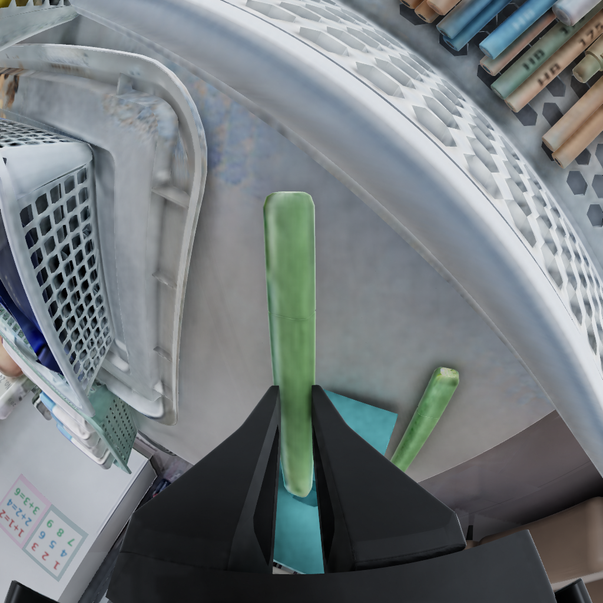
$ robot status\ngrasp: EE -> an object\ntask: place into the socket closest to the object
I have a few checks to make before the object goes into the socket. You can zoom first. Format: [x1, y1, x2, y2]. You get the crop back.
[230, 410, 340, 520]
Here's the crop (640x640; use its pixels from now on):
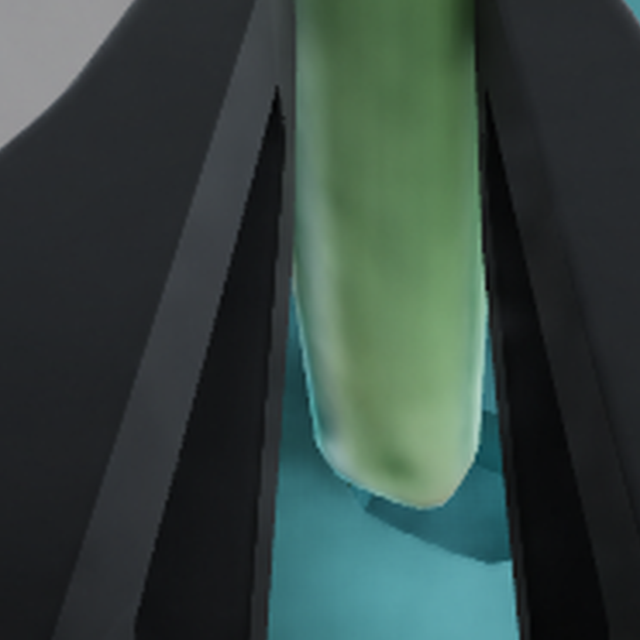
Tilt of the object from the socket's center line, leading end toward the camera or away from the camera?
toward
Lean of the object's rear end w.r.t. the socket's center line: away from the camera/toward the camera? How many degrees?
away, 12°
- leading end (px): [398, 466]
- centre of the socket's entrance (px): [458, 476]
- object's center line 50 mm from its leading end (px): [384, 124]
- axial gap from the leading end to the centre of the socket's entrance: 3 mm
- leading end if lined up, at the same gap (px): [458, 465]
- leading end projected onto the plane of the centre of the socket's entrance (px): [399, 476]
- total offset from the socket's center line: 6 mm
